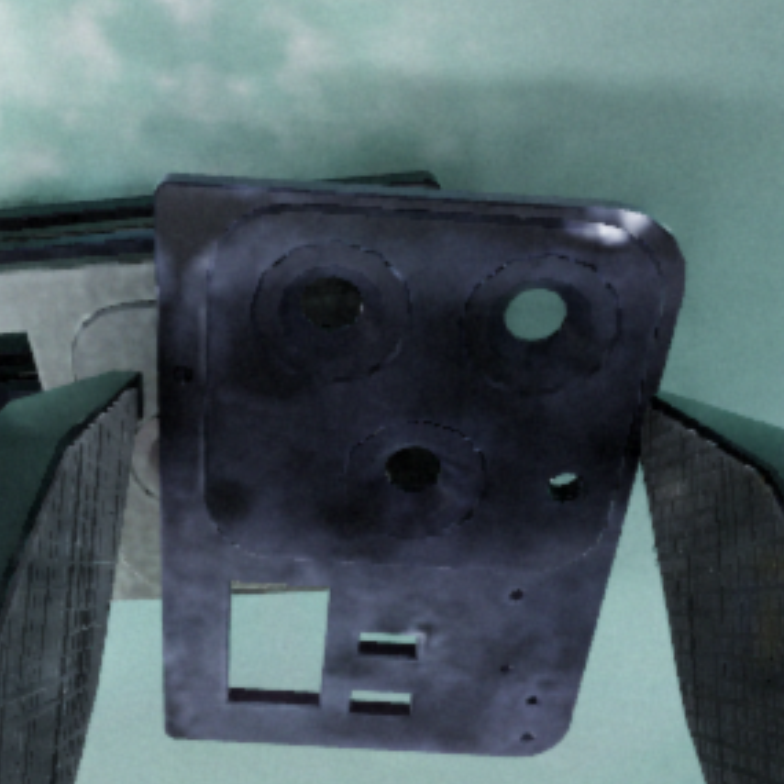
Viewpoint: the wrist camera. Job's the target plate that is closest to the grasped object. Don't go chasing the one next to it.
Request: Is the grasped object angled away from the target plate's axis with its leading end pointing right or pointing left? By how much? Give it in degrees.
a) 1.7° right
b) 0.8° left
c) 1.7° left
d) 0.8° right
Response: c

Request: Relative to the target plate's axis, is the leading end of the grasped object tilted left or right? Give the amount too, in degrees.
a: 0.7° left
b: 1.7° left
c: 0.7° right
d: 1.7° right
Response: b
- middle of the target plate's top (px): x=263, y=460

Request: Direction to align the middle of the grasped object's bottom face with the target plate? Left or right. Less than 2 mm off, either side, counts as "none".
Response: left

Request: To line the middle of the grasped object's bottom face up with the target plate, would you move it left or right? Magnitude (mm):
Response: left, 15 mm
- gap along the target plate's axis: 12 mm

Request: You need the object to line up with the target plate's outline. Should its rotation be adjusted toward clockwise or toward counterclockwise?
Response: It should be adjusted toward counterclockwise.

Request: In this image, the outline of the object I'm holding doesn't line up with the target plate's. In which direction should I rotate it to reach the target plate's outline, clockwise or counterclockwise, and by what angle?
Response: Counterclockwise, 9.5°.
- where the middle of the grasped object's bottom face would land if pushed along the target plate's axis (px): x=388, y=442
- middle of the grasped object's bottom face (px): x=390, y=505
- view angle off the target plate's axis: 36.6°
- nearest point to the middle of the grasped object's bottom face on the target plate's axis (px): x=254, y=523
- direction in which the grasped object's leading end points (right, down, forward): [0.02, -0.49, 0.87]

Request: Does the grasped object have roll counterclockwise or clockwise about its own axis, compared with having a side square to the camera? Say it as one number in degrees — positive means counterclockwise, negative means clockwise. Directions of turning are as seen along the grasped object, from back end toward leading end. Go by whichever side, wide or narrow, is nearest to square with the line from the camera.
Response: -8.6
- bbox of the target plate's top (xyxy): [75, 287, 444, 603]

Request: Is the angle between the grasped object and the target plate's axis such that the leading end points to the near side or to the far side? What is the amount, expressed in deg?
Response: near side, 0.2°

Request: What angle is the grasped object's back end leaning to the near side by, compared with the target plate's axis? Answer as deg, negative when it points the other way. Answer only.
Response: -0.2

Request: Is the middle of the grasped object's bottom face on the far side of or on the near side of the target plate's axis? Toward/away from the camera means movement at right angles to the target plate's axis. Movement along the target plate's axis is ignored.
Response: near side
